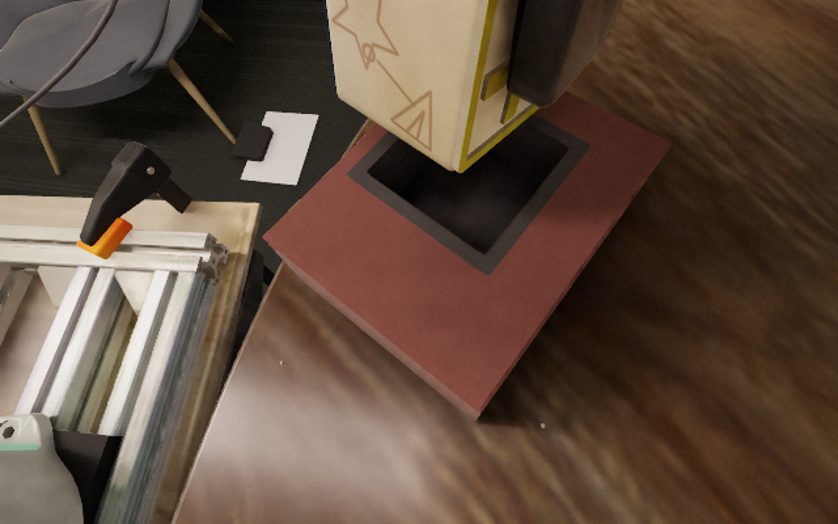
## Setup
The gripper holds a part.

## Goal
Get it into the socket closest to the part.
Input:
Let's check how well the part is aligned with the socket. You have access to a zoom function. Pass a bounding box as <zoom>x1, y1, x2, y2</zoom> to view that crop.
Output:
<zoom>260, 0, 680, 420</zoom>
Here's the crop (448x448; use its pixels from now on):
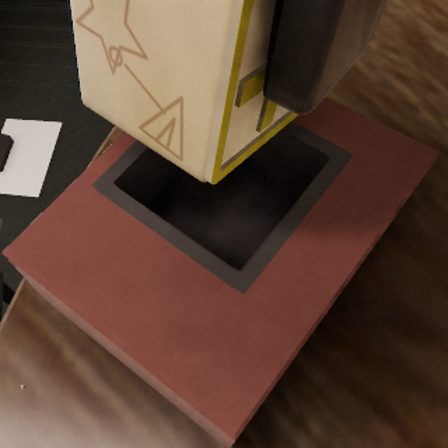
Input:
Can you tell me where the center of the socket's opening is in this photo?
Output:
[220, 170]
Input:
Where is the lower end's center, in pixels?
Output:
[193, 108]
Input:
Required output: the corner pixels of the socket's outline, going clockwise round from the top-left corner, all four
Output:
[205, 88], [333, 155], [239, 271], [109, 186]
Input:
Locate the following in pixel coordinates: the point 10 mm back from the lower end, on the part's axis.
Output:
[200, 56]
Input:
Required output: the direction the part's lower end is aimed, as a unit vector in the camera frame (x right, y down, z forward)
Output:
[-0.08, 0.57, 0.82]
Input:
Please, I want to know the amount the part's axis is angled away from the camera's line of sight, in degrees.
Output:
56.3
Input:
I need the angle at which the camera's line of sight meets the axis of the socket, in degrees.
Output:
37.1
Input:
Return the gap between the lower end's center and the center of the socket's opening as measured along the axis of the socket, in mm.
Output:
10
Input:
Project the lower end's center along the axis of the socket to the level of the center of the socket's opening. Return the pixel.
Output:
[194, 144]
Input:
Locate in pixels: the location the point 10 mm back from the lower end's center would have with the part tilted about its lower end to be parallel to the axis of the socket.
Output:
[191, 63]
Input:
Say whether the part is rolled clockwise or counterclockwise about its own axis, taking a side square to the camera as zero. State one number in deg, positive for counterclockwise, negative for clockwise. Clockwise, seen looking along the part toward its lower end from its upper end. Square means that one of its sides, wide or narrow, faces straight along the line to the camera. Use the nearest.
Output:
-33.7
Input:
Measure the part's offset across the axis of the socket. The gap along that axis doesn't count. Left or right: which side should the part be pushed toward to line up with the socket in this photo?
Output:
right
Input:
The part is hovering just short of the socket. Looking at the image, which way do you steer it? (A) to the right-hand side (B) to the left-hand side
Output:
A
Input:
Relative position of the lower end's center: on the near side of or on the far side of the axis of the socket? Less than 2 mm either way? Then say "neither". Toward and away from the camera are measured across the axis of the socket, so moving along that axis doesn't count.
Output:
far side
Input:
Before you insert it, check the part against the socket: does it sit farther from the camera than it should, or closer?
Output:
Farther
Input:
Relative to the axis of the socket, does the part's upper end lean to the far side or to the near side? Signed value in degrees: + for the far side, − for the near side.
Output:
+11.8
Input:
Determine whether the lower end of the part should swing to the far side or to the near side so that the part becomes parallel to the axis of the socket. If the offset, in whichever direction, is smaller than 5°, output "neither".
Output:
far side
